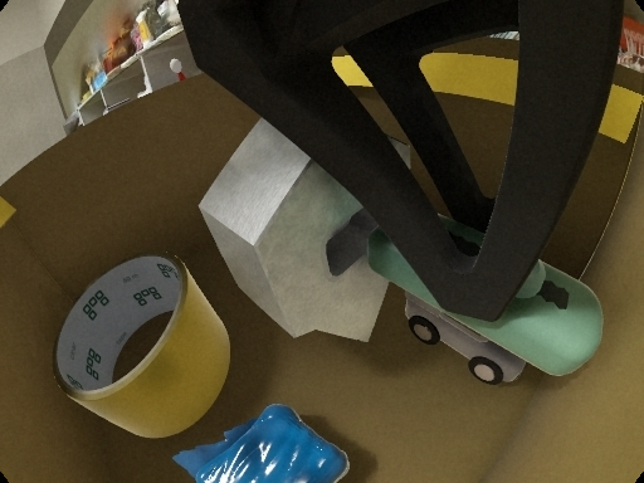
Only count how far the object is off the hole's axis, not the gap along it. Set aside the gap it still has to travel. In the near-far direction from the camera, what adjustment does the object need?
Move it nearer the camera.

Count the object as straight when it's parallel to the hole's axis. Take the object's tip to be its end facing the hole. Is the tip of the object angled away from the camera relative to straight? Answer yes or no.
no

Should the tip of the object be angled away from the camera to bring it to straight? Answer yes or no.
yes

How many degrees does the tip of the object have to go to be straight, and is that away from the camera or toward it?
2.0°, away from the camera

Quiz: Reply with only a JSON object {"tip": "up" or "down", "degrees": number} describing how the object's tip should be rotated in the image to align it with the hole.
{"tip": "down", "degrees": 2.9}

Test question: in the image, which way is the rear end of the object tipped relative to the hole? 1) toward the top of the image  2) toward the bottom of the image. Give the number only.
2

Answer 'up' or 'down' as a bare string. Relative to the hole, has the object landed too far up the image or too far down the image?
up

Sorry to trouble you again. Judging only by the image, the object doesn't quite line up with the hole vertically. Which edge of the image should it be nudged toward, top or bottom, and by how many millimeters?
Bottom, 4.1 mm

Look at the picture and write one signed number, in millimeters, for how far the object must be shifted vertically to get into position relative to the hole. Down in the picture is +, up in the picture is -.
+4.1 mm
